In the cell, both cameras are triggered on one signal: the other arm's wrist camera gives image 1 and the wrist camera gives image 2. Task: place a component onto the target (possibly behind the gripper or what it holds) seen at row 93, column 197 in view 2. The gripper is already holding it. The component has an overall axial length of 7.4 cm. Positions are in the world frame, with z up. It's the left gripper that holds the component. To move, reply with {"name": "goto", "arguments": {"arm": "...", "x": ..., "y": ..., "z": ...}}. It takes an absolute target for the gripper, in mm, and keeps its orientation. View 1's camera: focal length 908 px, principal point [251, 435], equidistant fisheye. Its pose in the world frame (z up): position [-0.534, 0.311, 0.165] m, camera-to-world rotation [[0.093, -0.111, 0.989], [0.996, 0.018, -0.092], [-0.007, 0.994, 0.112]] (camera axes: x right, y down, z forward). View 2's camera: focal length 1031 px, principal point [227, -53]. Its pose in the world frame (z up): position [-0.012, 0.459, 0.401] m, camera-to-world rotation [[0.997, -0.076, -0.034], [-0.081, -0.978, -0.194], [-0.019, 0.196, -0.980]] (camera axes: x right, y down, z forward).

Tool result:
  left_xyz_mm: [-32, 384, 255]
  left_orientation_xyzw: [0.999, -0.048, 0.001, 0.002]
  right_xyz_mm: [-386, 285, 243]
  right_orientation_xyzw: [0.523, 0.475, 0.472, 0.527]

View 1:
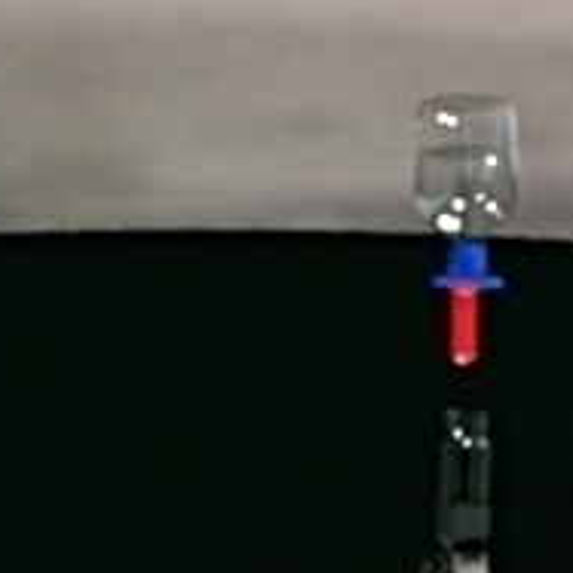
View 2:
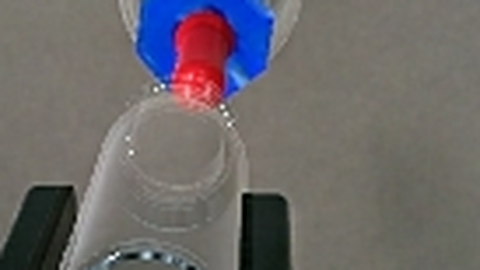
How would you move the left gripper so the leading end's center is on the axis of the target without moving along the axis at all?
{"name": "goto", "arguments": {"arm": "left", "x": -30, "y": 382, "z": 255}}
